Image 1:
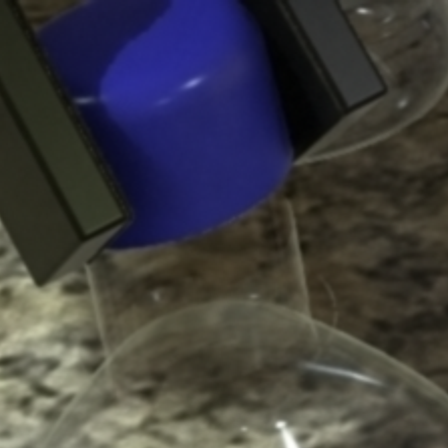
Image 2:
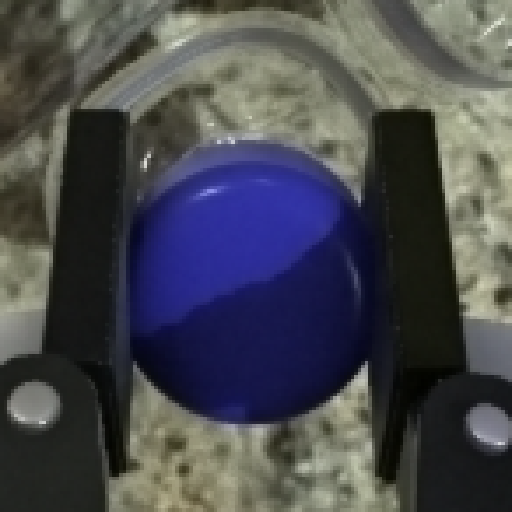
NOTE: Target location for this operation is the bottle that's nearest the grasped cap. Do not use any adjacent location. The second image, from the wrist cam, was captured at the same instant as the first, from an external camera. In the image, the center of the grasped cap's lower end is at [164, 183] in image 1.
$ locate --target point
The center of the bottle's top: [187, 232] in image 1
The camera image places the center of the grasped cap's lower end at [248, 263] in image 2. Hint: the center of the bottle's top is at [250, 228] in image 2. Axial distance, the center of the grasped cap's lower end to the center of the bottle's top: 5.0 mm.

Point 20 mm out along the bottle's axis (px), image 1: [160, 91]
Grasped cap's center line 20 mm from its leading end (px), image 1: [125, 32]
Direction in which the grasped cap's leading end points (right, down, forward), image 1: [0.24, 0.81, 0.54]
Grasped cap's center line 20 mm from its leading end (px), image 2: [249, 304]
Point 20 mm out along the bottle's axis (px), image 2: [253, 239]
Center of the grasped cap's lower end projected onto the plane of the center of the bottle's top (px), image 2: [248, 260]
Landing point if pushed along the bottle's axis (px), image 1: [171, 217]
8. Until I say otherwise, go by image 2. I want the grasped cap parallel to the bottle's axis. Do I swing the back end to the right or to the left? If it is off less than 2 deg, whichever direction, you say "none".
none
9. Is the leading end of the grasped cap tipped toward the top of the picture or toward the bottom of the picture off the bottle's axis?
Up
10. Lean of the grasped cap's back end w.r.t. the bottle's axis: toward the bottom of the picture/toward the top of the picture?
Down
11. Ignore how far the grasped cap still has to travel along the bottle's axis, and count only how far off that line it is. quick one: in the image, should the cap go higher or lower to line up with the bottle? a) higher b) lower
a
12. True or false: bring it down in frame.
False
